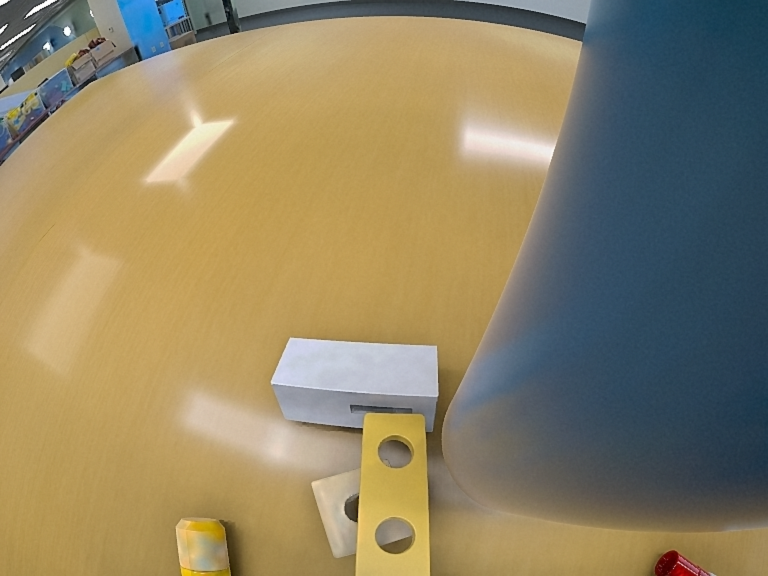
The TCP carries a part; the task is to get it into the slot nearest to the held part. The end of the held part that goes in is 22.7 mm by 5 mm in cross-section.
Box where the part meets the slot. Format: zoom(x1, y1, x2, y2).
zoom(260, 336, 500, 576)
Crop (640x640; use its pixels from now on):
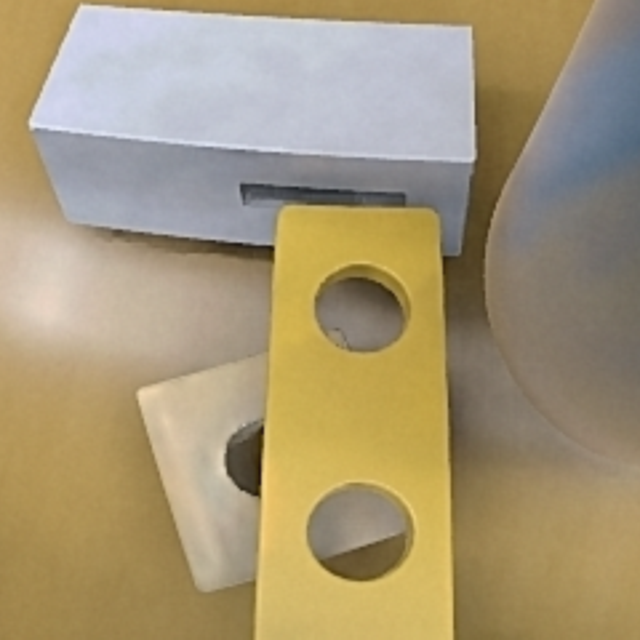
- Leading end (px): (359, 210)
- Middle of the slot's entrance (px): (323, 200)
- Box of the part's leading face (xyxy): [280, 197, 439, 221]
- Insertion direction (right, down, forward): [0.09, -0.55, 0.83]
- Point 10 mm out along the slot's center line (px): (315, 259)
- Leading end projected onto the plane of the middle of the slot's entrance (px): (360, 202)
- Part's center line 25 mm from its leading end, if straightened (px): (344, 369)
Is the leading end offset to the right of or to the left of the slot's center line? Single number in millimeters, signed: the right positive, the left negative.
5
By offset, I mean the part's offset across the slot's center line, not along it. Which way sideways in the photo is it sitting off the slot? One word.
right
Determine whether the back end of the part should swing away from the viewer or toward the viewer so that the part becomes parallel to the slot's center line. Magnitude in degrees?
Toward, 8 degrees
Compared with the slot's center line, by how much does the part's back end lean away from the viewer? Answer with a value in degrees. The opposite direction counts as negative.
8
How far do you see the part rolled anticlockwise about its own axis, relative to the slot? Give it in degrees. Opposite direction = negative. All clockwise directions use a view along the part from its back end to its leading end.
-7
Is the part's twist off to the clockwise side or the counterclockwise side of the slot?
clockwise
